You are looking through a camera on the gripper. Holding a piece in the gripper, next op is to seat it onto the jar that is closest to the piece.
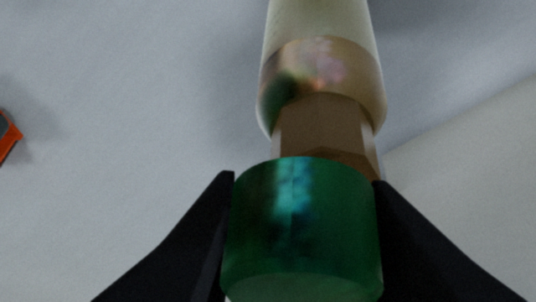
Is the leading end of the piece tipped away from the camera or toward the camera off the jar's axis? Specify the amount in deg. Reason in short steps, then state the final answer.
Leading end at x=302, y=198
20 mm back along its center line: x=302, y=285
If it were straight, that would be at x=303, y=279
The difference has a component of 6.3 px away from the camera
At about 2.52 px/mm, that's 6.3 / 2.52 = 2.5 mm
Its tail end leans asin(2.5 / 20) = 7° that way, so its leading end points toward the camera
Answer: toward, 7 deg
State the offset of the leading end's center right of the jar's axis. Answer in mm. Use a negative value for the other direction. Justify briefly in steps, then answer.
Leading end at x=302, y=198, jar at x=324, y=185
Gap along the axis ≈ 6.1 mm
Pushed straight on, it lands at x=302, y=177
Its miss has a component of 21.9 px left
Scale that way ≈ 4.23 px/mm
Offset = 21.9 / 4.23 = 5.2 mm
Answer: -5.2
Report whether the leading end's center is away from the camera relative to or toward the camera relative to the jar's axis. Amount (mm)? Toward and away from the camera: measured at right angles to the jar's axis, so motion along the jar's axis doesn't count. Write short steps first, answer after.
Leading end at x=302, y=198, jar at x=324, y=185
Gap along the axis ≈ 6.1 mm
Pushed straight on, it lands at x=302, y=177
Its miss has a component of 8.5 px toward the camera
Scale that way ≈ 2.76 px/mm
Offset = 8.5 / 2.76 = 3.1 mm
Answer: toward, 3.1 mm
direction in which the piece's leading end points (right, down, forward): [0.05, -0.79, 0.61]
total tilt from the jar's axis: 7 deg
